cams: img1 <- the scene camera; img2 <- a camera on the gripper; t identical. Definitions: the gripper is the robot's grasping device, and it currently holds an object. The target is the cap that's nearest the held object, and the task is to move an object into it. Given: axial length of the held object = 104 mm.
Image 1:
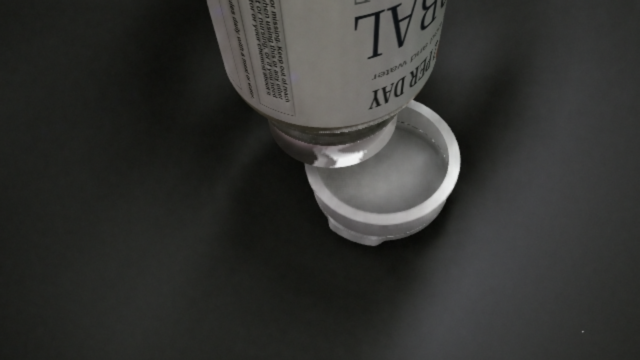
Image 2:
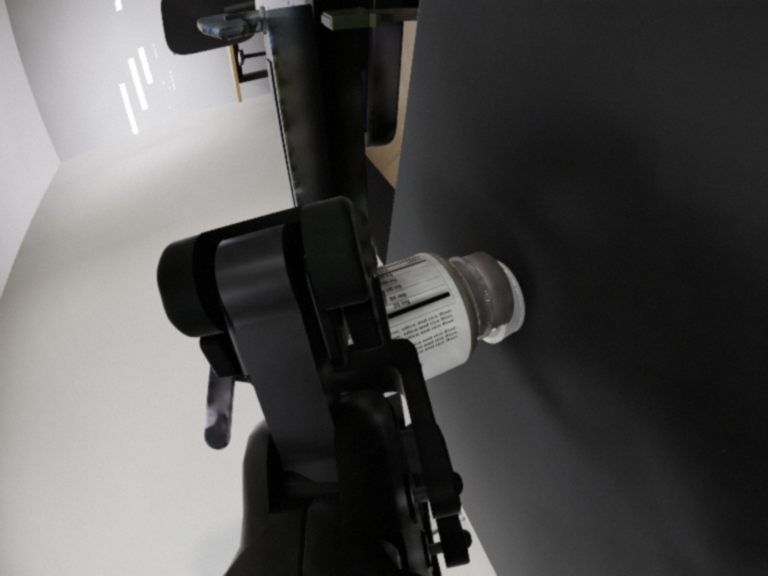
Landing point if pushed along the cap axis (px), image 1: [332, 119]
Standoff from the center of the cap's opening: 2 mm
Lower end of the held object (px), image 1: [332, 113]
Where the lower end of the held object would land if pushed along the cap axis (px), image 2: [493, 287]
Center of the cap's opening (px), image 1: [381, 154]
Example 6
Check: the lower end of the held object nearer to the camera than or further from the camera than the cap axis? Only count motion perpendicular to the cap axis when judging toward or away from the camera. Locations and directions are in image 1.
Further
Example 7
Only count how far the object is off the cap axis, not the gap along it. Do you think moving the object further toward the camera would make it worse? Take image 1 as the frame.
No
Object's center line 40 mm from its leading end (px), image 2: [410, 320]
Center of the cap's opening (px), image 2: [480, 304]
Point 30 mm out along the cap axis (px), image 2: [426, 324]
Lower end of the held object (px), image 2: [489, 289]
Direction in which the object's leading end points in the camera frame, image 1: [0.05, 0.52, 0.85]
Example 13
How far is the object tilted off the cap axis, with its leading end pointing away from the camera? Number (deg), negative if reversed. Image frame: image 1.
-1
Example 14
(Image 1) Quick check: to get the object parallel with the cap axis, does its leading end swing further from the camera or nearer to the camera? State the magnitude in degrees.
Further, 1°
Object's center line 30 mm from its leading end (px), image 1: [328, 31]
